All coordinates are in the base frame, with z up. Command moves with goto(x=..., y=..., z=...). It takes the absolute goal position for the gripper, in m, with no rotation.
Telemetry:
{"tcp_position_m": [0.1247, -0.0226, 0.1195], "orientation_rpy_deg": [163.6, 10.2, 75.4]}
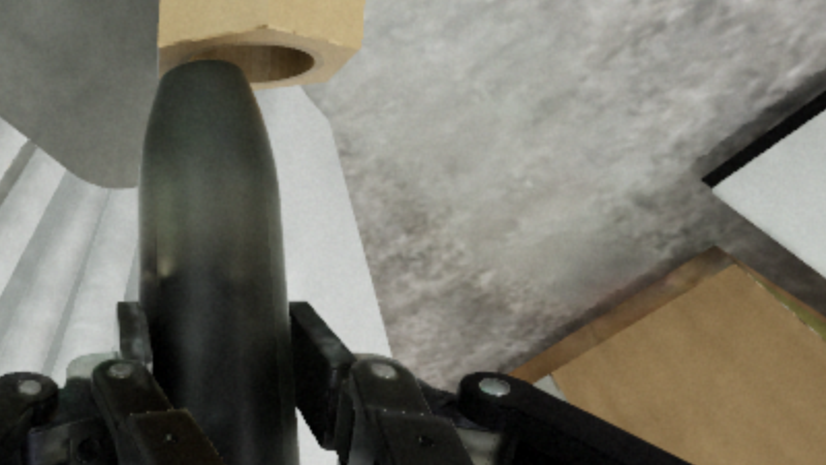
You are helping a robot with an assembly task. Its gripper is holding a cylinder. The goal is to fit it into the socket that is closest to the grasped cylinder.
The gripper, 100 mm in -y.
goto(x=0.1247, y=-0.1226, z=0.1195)
